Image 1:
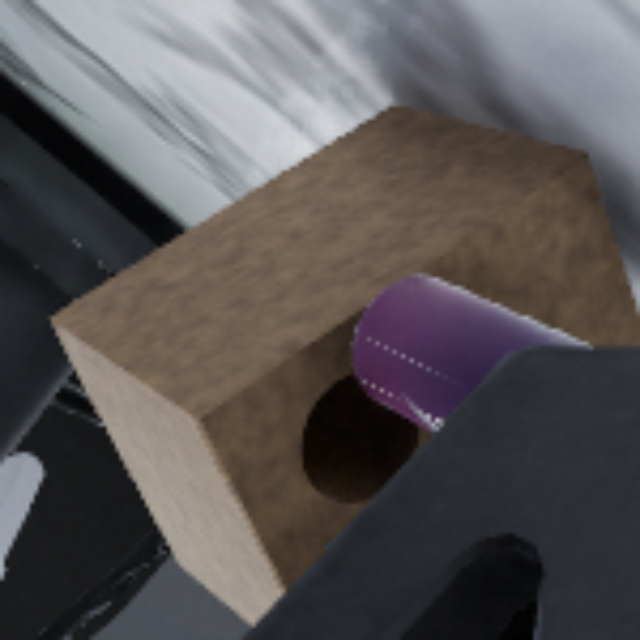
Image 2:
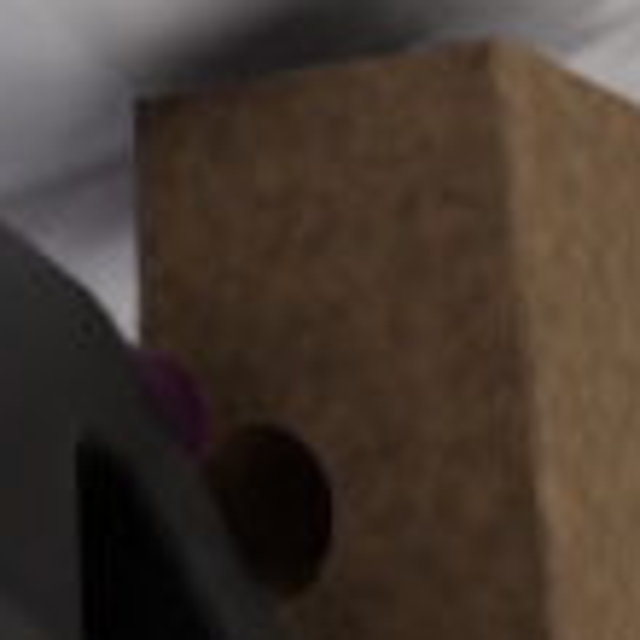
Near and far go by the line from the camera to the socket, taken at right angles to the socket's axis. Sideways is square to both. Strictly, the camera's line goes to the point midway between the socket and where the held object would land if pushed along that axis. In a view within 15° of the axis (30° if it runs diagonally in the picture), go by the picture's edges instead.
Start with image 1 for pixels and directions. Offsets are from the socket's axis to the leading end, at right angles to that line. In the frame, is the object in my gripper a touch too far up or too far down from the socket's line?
up
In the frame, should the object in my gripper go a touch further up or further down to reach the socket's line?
down
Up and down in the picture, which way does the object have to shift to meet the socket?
Down
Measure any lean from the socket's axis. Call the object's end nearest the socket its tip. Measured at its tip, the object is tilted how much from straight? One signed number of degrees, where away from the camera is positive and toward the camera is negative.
-6.4°
